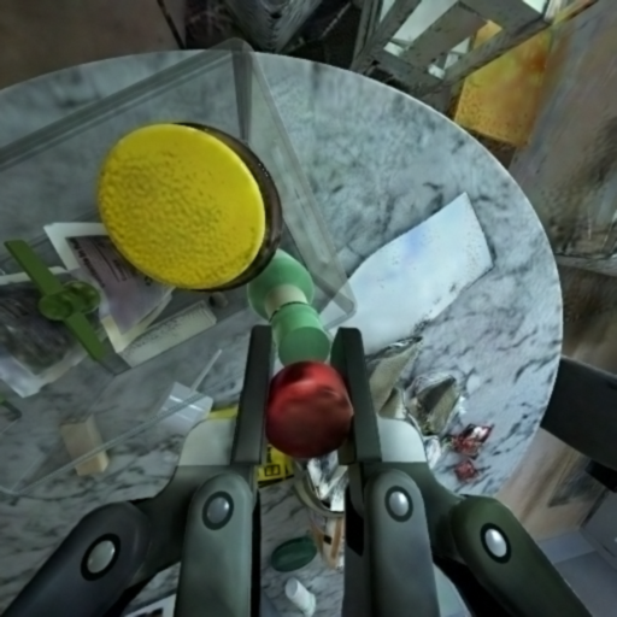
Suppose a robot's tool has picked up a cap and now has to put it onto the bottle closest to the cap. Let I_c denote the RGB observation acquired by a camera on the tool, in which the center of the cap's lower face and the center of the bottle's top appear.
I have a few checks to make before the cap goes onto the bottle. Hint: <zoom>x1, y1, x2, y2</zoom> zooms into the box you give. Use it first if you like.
<zoom>220, 270, 410, 460</zoom>
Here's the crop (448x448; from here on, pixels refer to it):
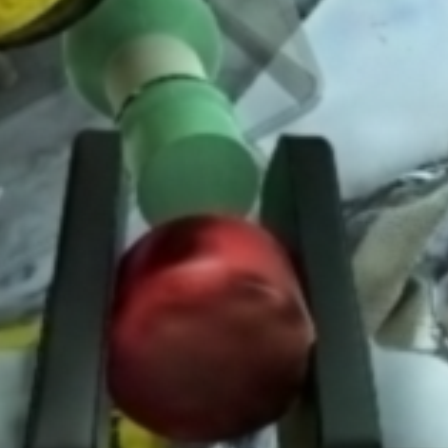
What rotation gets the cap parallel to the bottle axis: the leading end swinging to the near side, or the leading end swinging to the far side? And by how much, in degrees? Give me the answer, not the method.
Near side, 3°
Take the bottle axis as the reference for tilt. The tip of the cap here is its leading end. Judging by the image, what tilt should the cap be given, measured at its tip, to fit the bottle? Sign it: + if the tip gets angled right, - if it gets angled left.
-10°
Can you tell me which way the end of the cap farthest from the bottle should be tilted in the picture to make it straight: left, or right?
Right
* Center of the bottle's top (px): [200, 189]
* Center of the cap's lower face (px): [203, 290]
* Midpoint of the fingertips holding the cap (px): [202, 165]
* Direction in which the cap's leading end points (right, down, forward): [-0.04, -0.35, 0.94]
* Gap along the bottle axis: 24.9 mm
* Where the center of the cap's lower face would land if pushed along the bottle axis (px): [172, 193]
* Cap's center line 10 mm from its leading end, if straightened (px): [223, 348]
